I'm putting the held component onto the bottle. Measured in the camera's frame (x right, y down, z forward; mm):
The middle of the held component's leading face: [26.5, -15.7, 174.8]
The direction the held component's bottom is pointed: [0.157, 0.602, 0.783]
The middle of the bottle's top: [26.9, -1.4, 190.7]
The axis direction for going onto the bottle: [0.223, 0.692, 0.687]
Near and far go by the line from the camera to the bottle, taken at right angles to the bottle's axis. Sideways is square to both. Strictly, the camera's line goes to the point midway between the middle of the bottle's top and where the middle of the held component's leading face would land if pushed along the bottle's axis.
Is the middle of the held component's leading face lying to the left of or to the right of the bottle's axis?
Right

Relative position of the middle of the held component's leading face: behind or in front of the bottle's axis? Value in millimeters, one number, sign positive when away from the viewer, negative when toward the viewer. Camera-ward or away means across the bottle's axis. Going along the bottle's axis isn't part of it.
-1.3

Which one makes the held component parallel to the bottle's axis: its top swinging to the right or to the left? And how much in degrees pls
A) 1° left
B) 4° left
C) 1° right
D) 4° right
B

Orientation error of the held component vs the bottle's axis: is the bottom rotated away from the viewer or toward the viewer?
Away
